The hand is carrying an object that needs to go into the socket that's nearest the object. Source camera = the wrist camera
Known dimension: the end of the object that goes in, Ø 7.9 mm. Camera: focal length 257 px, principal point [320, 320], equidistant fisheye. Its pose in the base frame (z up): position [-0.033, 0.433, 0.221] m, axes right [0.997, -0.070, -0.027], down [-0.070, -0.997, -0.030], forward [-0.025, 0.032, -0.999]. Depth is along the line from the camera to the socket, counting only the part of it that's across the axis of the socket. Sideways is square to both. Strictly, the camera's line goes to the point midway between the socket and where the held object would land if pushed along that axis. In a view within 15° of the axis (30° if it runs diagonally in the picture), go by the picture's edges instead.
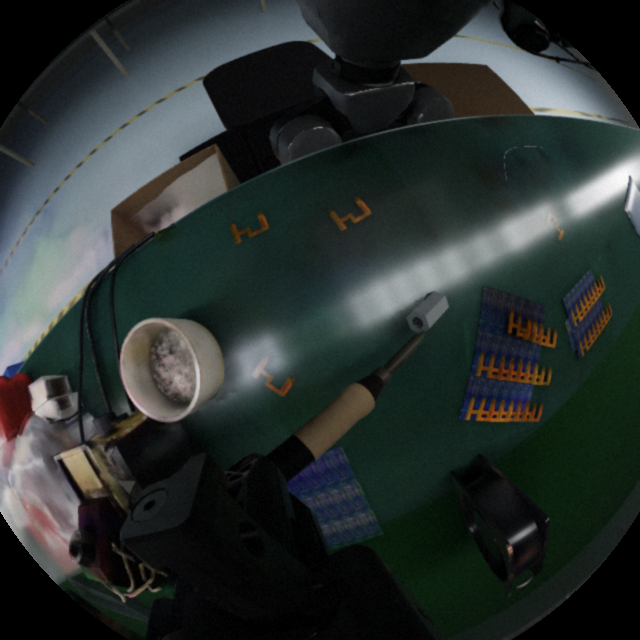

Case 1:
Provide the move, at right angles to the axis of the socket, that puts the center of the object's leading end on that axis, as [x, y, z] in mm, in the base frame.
[-5.2, 6.3, -2.4]
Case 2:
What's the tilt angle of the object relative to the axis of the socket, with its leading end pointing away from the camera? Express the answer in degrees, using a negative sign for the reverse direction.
3
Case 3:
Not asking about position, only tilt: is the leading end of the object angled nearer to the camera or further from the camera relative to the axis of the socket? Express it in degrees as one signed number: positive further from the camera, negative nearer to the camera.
3
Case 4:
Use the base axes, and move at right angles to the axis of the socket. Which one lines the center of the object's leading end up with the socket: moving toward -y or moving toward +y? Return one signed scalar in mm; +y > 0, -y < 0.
6.3
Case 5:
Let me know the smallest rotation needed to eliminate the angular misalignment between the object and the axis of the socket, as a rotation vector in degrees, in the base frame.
[2, -3, 0]
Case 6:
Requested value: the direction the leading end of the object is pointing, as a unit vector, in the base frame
[0.72, 0.40, -0.56]
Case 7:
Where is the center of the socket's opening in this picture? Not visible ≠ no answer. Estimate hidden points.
[417, 322]
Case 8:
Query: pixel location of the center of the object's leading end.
[424, 331]
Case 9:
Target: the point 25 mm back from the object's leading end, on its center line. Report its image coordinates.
[408, 348]
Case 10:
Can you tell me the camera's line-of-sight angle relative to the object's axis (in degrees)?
40
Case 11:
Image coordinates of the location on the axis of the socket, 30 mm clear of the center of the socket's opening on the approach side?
[396, 343]
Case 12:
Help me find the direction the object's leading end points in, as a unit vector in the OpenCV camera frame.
[0.71, -0.44, 0.56]
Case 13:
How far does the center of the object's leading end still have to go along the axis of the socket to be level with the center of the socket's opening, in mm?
1.4 mm
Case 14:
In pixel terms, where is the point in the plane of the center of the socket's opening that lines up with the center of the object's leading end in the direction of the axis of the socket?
[425, 330]
